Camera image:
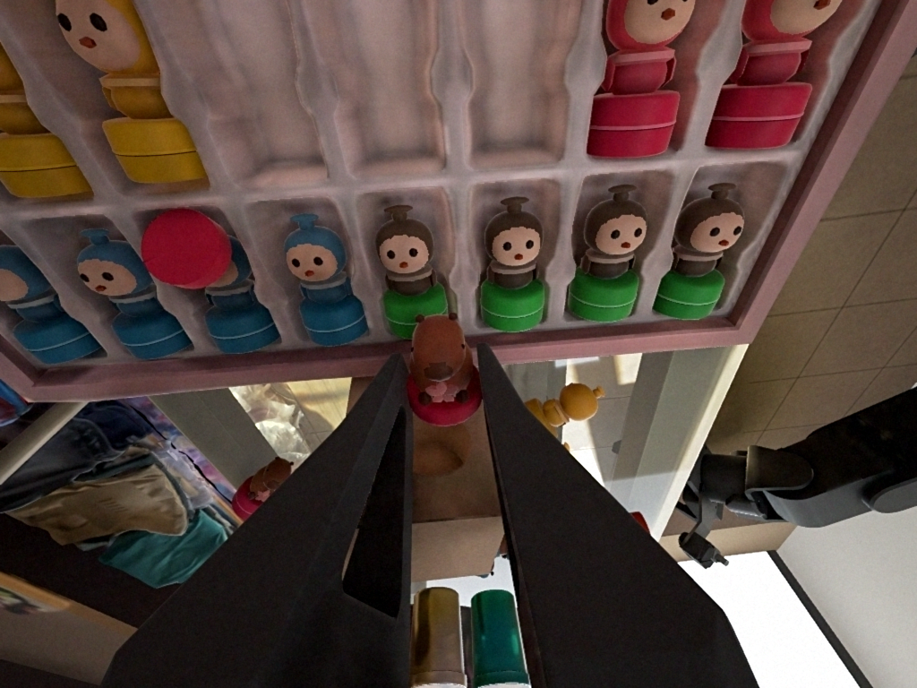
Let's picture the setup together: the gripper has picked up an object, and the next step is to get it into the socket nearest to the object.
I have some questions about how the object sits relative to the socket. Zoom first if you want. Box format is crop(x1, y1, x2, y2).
crop(320, 280, 580, 540)
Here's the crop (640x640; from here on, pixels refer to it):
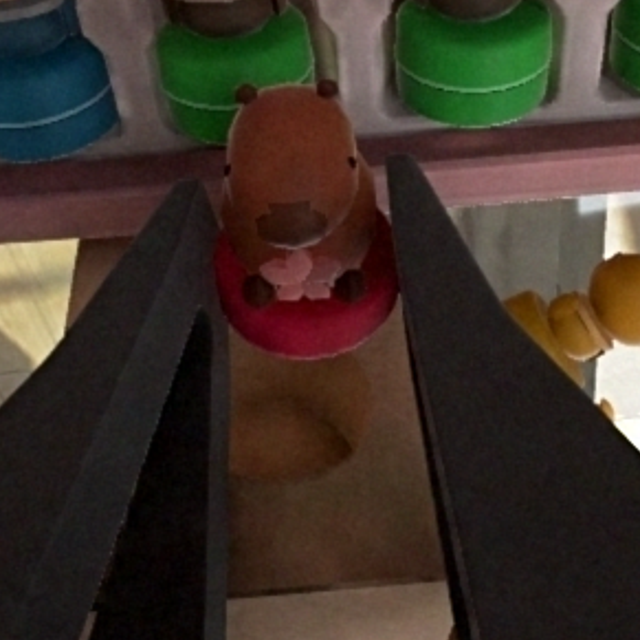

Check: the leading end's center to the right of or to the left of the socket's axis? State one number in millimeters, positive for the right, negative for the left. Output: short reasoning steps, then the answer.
Leading end at (309, 277), socket at (278, 395)
Gap along the axis ≈ 23.0 mm
Pushed straight in, it lands at (296, 395)
Its miss has a component of 17.8 px to the right
Scale that way ≈ 7.16 px/mm
Offset = 17.8 / 7.16 = 2.5 mm
Final answer: 2.5

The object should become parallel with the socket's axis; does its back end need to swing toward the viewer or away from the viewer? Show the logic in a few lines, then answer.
If it were straight, the object would be seen about 45° from end-on
It's seen about 35° from end-on
Its back end leans 45 - 35 = 10° toward the viewer, so its leading end points away from the viewer
Final answer: Away

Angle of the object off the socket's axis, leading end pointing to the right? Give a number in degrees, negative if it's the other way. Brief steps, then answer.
Leading end at (309, 277)
30 mm back along its center line: (286, 103)
If it were straight, that would be at (331, 70)
The difference has a component of 40.7 px to the left
At about 9.91 px/mm, that's 40.7 / 9.91 = 4.1 mm
Its back end leans asin(4.1 / 30) = 8° that way, so its leading end points to the right
Final answer: 8

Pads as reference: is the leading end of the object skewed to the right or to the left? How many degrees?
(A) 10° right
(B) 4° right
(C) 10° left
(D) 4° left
D

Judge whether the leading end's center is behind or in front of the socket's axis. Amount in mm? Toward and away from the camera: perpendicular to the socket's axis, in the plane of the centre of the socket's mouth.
Behind, 0.3 mm

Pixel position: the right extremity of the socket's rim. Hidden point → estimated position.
(373, 404)

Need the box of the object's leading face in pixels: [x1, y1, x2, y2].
[217, 206, 400, 360]

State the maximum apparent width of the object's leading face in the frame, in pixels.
184 px

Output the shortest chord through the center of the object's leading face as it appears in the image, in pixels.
153 px

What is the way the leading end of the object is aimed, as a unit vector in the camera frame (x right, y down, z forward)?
[0.05, 0.67, 0.74]

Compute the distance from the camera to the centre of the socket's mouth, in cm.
12.6 cm
